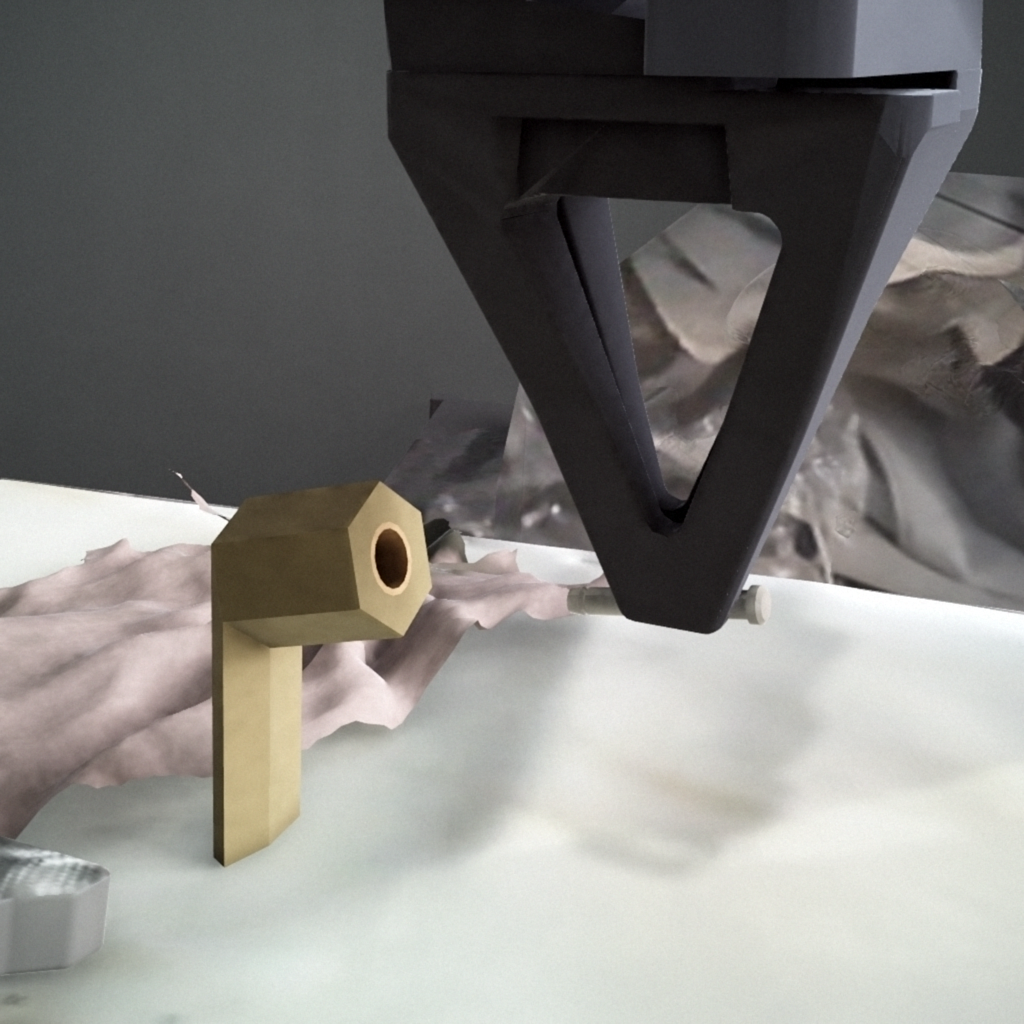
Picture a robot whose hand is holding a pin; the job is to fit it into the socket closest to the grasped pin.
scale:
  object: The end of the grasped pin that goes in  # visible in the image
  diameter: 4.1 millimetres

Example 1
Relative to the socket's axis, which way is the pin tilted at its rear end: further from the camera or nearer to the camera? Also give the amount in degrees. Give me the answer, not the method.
0°

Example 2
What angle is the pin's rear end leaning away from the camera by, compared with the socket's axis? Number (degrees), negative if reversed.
0

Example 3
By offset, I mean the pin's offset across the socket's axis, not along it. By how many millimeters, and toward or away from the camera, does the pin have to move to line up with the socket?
9.2 mm toward the camera.

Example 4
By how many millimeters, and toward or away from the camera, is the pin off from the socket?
9.2 mm away from the camera.

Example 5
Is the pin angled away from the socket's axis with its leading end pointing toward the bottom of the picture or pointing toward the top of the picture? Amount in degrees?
Up, 6°

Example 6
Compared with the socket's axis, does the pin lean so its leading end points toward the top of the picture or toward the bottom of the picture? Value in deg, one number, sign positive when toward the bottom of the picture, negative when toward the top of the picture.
-6

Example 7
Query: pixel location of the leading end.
(572, 600)

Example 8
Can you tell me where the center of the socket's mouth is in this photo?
(391, 558)

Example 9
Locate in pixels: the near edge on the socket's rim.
(374, 559)

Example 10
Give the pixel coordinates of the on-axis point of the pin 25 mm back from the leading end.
(735, 604)

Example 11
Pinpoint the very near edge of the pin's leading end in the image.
(565, 601)

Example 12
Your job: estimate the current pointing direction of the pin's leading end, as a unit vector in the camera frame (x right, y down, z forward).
[-0.88, 0.01, 0.47]

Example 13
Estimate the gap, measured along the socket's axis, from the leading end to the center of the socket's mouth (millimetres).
24.3 mm

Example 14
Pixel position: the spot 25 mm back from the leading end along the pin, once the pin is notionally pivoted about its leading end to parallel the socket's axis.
(733, 586)
